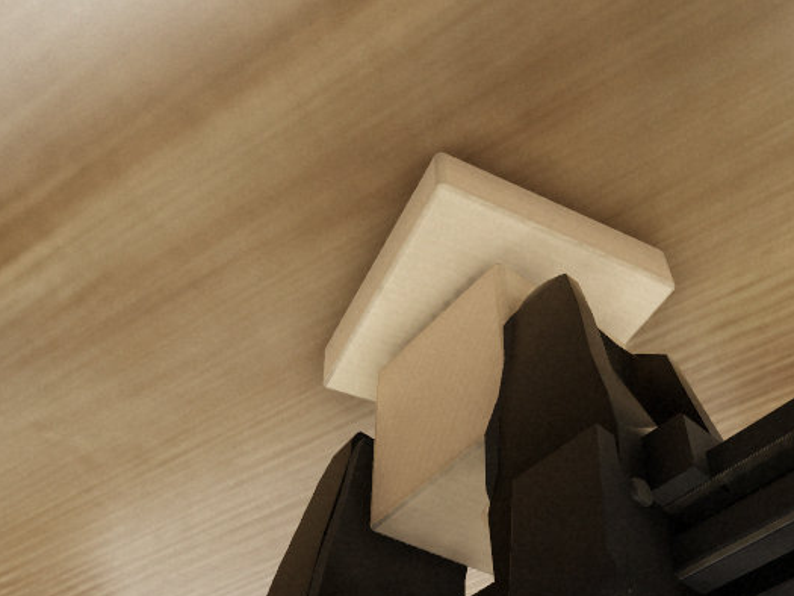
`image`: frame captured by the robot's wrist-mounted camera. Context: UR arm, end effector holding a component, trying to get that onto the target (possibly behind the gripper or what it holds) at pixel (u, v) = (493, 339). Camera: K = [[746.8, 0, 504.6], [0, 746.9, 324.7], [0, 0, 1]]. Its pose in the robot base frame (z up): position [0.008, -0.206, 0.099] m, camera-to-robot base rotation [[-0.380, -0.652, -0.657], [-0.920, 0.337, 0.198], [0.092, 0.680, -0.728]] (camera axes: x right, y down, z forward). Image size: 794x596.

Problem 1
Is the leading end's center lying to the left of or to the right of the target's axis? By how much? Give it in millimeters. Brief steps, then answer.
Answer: Leading end at [501, 359], target at [493, 339]
Gap along the axis ≈ 3.1 mm
Pushed straight on, it lands at [500, 346]
Its miss has a component of 5.7 px right
Scale that way ≈ 5.95 px/mm
Offset = 5.7 / 5.95 = 1.0 mm
Answer: 1.0 mm right
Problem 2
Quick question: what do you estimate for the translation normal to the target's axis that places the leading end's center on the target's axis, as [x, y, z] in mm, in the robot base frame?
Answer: [2.1, 0.3, 0.0]
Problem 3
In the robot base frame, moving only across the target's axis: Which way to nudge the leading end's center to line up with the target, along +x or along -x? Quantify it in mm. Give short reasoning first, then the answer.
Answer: Move right ≈ -1.0 mm, along [-0.31, -0.95, 0.00]
Move to the far side ≈ -1.9 mm, along [-0.95, 0.31, 0.00]
x: -1.0 × -0.31 + -1.9 × -0.95 = 2.1 mm
Answer: 2.1 mm +x
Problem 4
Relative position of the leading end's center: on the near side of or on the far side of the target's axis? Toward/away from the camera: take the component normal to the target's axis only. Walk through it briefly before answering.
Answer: Leading end at [501, 359], target at [493, 339]
Gap along the axis ≈ 3.1 mm
Pushed straight on, it lands at [500, 346]
Its miss has a component of 8.2 px to the far side
Scale that way ≈ 4.24 px/mm
Offset = 8.2 / 4.24 = 1.9 mm
Answer: far side
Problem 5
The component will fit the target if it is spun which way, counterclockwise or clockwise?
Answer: counterclockwise
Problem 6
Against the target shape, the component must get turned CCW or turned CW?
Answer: CCW
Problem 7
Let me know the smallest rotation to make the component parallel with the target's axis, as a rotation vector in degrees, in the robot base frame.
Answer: [0, 0, 0]
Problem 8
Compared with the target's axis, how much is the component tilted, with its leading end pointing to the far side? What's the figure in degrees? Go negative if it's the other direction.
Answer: 0
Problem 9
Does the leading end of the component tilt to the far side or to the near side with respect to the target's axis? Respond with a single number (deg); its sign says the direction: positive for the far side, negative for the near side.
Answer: 0
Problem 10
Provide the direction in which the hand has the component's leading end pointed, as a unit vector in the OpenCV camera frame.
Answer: [-0.09, -0.68, 0.73]
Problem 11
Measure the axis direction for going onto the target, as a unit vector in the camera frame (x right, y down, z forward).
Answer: [-0.09, -0.68, 0.73]
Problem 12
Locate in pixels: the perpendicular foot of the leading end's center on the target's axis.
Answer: [495, 352]
